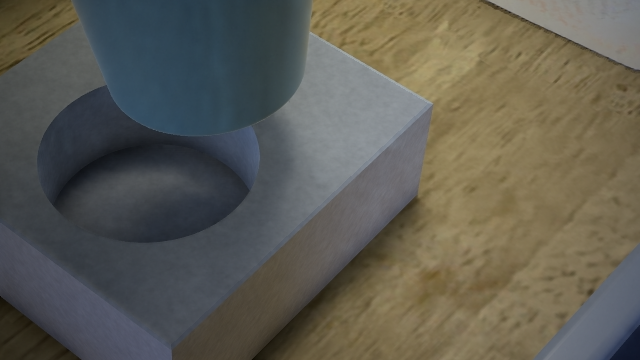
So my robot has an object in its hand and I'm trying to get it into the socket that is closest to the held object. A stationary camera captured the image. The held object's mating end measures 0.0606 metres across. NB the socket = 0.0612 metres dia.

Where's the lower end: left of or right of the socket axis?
Right
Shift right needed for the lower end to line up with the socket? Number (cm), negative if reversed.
-1.69
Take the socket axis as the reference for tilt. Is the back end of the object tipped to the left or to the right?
left
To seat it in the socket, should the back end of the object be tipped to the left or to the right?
right
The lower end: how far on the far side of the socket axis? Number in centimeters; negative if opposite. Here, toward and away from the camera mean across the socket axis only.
+0.73
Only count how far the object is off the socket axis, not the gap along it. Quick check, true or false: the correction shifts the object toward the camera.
True
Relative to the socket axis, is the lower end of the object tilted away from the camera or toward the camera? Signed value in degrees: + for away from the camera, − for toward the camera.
-5
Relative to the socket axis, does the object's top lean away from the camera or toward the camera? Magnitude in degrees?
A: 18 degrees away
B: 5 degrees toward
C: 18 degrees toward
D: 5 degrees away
D
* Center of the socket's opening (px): [149, 155]
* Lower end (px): [207, 73]
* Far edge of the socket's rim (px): [147, 77]
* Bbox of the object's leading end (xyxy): [111, 14, 304, 140]
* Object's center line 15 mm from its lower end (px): [201, 29]
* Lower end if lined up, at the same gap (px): [144, 95]
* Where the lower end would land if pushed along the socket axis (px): [208, 133]
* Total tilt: 8 degrees
